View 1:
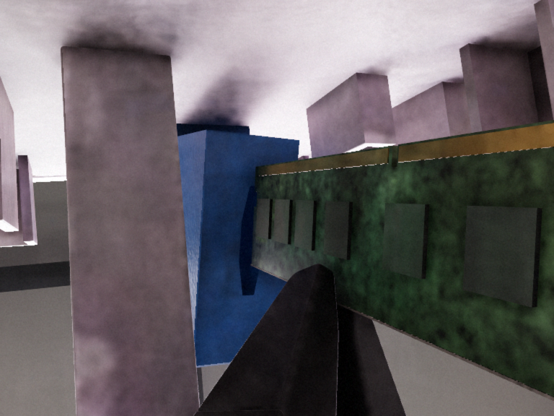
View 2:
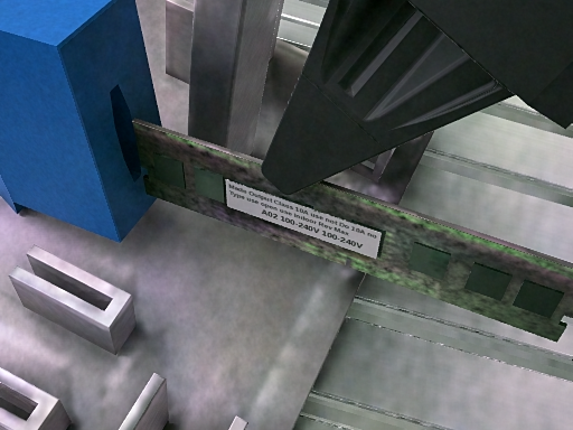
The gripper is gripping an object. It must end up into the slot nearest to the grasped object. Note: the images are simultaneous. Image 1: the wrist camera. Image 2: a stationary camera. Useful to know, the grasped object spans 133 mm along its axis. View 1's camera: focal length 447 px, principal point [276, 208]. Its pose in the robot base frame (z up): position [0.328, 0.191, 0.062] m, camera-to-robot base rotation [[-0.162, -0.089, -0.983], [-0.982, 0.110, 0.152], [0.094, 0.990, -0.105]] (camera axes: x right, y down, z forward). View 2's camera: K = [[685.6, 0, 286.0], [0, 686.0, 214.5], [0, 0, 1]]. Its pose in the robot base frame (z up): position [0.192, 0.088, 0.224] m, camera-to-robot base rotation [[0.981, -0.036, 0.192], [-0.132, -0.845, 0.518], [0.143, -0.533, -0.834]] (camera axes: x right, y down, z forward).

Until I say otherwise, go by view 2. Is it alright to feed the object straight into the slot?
No. Tilt the object's back end 4 degrees closer to the camera, pivoting on its leading end. Move the object 5.1 mm up in the image and 6.7 mm closer to the camera. Then guide it straight in.
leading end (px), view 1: [255, 216]
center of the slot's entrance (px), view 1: [251, 241]
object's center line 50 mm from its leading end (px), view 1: [334, 227]
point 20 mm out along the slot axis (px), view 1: [277, 252]
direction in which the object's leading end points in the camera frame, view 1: [-0.39, -0.03, 0.92]
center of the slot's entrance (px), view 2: [127, 135]
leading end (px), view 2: [140, 157]
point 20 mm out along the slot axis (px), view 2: [183, 153]
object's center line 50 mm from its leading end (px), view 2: [287, 208]
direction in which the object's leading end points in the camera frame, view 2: [-0.92, -0.32, 0.24]
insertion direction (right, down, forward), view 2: [-0.90, -0.30, 0.31]
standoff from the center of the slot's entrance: 2.8 mm
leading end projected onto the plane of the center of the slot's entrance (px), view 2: [133, 155]
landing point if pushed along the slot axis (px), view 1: [251, 215]

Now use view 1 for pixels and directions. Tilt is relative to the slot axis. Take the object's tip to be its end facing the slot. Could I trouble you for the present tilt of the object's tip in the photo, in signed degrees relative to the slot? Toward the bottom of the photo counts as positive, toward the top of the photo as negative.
+3°

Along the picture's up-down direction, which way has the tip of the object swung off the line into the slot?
Downward
